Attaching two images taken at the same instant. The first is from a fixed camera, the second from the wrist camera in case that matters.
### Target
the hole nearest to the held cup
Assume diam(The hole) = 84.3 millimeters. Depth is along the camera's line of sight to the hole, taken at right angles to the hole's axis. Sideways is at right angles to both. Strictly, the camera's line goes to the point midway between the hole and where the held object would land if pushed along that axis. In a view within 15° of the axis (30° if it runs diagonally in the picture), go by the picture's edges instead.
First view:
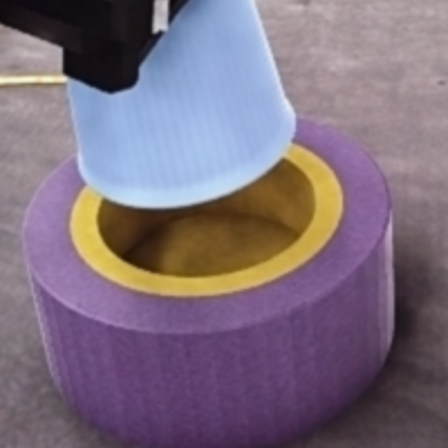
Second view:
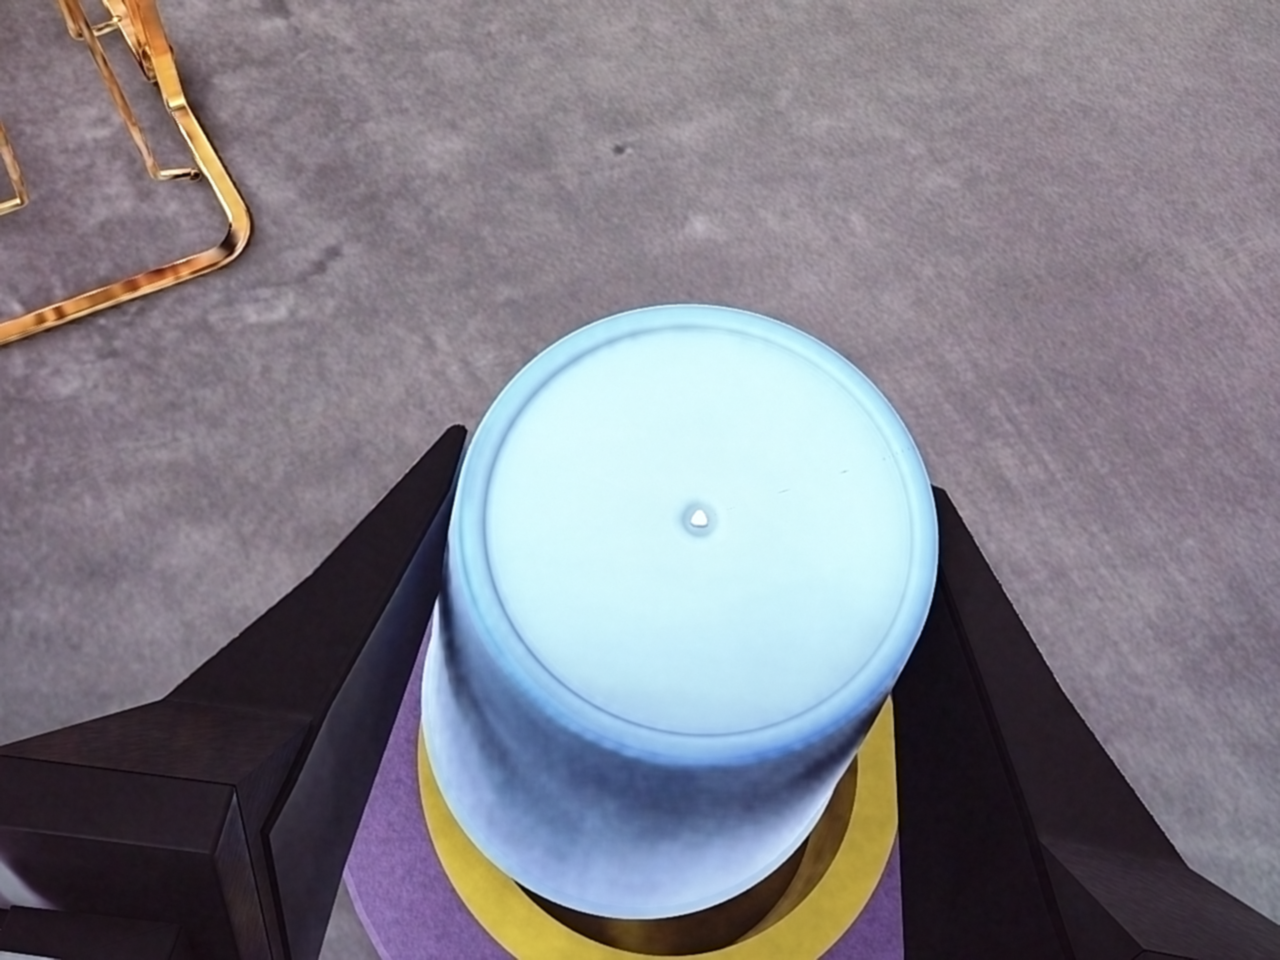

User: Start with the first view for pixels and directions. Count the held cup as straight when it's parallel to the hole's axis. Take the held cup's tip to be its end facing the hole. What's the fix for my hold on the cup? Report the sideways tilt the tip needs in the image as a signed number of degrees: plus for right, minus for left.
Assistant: -6°
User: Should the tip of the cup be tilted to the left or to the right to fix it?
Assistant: The tip should be tilted to the left.
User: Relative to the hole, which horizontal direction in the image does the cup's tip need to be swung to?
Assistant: Left
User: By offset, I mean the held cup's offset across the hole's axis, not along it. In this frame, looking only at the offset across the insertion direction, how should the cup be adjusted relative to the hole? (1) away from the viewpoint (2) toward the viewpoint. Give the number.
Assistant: 2
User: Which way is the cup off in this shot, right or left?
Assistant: It's off to the left.
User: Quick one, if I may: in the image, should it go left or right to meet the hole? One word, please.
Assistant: right
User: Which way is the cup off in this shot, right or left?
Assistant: It's off to the left.
